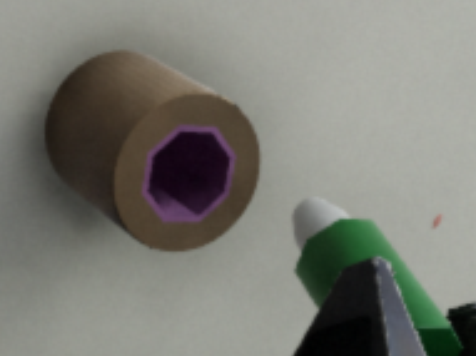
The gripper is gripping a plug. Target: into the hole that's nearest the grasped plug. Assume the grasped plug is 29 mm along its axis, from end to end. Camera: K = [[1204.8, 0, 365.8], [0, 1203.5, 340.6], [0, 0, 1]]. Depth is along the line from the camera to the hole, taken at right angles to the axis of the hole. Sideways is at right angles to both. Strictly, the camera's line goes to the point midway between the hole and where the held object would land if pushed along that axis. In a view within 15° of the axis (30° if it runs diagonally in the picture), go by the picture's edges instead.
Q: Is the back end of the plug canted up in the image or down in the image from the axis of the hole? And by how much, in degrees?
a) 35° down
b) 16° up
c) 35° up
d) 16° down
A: d
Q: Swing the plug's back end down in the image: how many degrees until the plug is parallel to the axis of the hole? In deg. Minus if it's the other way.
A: -16
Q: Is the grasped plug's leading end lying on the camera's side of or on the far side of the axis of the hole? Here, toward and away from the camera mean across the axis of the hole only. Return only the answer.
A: far side
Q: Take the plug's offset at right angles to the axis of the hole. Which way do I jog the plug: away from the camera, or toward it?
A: toward
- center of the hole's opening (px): (189, 174)
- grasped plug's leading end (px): (308, 211)
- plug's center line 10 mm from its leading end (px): (342, 260)
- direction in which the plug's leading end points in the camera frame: [-0.43, -0.65, 0.63]
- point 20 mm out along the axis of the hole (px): (269, 227)
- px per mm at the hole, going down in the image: 7.5
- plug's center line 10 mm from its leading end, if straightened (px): (356, 240)
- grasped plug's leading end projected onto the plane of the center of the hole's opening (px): (223, 159)
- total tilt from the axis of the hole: 16°
